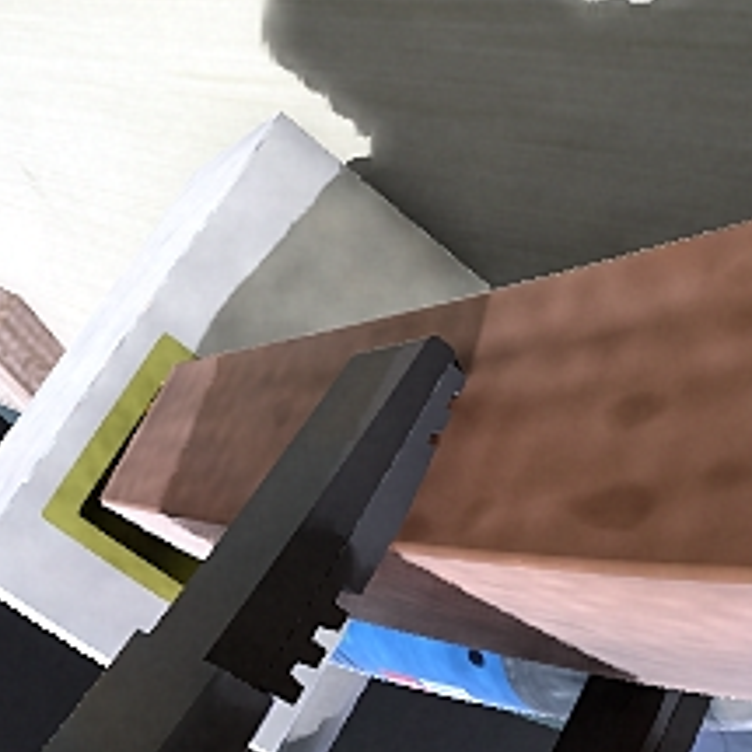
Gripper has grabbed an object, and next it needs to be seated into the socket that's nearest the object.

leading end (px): [224, 483]
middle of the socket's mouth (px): [219, 504]
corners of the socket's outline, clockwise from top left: [174, 364], [348, 492], [264, 638], [75, 513]
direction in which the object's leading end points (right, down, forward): [-0.45, 0.28, 0.85]
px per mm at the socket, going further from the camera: 4.9
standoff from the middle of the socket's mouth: 3.3 mm
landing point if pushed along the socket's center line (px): [217, 483]
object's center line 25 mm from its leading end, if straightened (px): [280, 483]

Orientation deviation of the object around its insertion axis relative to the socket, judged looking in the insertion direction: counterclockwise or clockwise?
counterclockwise

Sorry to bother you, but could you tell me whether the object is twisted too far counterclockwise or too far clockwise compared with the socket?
Counterclockwise

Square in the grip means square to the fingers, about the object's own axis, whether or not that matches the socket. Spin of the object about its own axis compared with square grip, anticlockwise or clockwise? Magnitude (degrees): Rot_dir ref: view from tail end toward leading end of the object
5.8 deg anticlockwise

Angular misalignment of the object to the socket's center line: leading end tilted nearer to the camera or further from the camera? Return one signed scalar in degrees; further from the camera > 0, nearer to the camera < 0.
0.8
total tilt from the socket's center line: 1.7 deg
